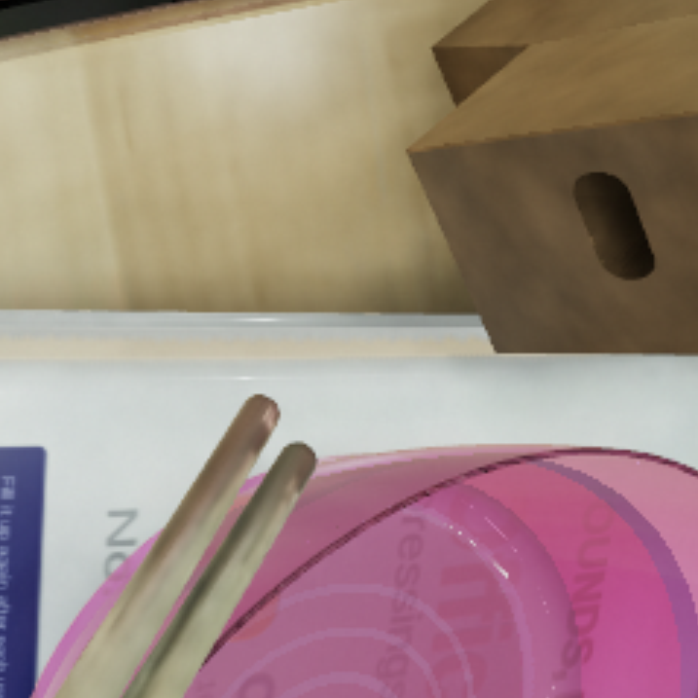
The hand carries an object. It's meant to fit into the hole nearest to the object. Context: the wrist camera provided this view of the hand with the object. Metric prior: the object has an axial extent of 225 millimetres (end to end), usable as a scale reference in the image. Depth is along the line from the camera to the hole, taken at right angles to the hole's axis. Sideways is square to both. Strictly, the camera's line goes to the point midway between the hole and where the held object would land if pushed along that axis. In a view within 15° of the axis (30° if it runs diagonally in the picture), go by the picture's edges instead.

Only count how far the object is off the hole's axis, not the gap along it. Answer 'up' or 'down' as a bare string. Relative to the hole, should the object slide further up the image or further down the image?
down

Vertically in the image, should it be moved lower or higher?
Lower

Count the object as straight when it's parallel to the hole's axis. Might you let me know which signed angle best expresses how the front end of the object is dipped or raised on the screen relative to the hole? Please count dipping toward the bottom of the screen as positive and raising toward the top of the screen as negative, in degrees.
-14°

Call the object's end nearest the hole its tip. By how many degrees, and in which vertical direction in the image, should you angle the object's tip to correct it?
14° down
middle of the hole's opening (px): [614, 227]
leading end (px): [286, 426]
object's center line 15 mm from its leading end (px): [213, 546]
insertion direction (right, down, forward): [0.67, -0.54, 0.51]
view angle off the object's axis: 60°
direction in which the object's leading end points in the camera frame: [0.49, -0.69, 0.54]
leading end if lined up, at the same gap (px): [357, 501]
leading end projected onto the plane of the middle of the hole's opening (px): [556, 166]
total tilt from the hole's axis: 14°
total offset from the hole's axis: 10.2 mm
